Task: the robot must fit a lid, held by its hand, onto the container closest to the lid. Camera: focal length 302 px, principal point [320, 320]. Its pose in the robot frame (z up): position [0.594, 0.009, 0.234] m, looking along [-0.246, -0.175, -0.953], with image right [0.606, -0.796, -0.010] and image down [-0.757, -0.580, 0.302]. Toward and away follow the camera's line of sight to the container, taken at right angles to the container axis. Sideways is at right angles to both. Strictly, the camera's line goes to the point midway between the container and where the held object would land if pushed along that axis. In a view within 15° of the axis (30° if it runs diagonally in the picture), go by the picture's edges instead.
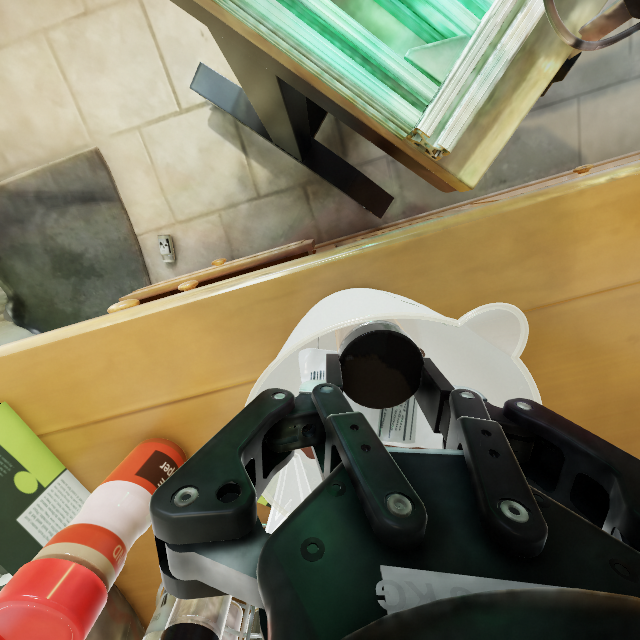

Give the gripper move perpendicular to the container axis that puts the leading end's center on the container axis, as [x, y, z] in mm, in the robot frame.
[0.7, 0.1, 0.0]
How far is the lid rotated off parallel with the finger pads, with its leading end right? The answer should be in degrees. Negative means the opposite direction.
0
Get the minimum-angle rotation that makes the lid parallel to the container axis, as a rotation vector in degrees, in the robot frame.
[1, 0, 0]
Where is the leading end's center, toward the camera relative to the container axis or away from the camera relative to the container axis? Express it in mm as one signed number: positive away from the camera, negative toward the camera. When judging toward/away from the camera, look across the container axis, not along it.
0.5
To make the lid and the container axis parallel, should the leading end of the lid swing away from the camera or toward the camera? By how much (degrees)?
1° toward
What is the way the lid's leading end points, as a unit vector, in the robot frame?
[-0.01, -0.02, -1.00]
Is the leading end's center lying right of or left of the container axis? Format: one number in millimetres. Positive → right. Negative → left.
-0.5
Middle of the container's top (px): [376, 357]
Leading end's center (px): [377, 361]
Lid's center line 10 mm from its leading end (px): [380, 369]
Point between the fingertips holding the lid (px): [376, 369]
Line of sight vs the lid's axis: 26°
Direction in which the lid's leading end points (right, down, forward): [0.02, -0.28, 0.96]
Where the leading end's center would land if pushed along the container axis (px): [375, 358]
